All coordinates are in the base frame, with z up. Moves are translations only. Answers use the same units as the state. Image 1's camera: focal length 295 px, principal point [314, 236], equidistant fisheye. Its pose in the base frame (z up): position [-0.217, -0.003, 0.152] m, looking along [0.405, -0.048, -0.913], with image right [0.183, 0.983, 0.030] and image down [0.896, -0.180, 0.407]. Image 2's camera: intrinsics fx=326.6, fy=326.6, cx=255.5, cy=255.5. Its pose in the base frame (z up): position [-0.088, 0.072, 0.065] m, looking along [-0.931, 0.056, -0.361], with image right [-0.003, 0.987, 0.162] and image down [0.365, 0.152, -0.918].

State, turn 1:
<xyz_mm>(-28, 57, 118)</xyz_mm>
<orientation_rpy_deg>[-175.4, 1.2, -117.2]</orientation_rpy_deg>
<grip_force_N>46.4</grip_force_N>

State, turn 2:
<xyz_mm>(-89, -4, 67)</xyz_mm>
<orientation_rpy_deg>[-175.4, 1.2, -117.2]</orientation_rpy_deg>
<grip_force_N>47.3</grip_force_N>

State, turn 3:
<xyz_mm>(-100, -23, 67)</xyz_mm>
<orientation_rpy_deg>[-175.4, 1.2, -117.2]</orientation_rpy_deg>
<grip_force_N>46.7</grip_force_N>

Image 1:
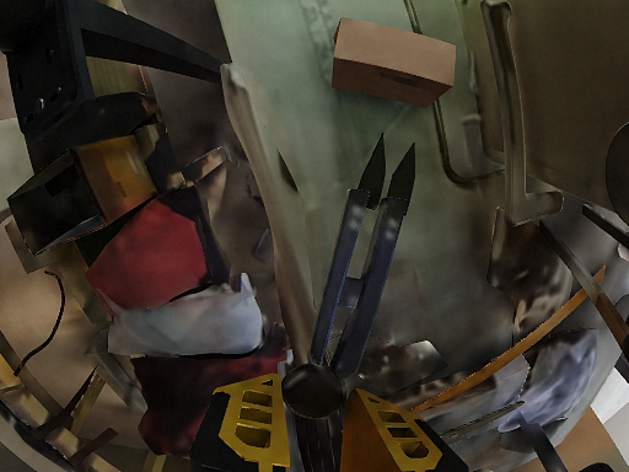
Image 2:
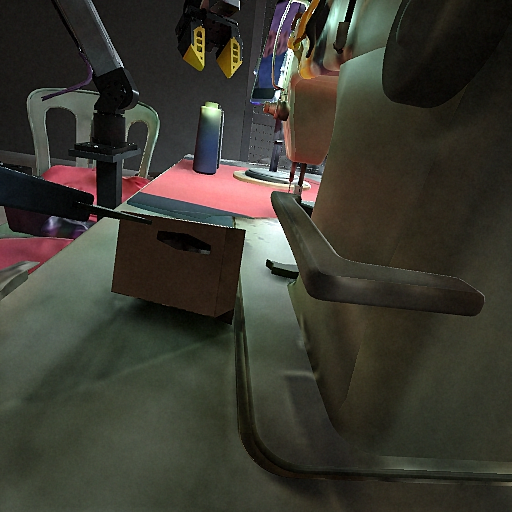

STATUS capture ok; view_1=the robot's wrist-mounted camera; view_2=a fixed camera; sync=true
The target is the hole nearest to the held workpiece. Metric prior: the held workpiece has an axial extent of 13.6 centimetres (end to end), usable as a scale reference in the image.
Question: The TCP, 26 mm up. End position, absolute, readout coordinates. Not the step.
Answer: (-100, -23, 93)
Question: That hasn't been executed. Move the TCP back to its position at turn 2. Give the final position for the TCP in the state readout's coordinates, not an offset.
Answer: (-89, -4, 67)
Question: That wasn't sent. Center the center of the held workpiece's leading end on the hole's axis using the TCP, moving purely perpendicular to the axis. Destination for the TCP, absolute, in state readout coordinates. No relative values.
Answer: (-97, -21, 60)
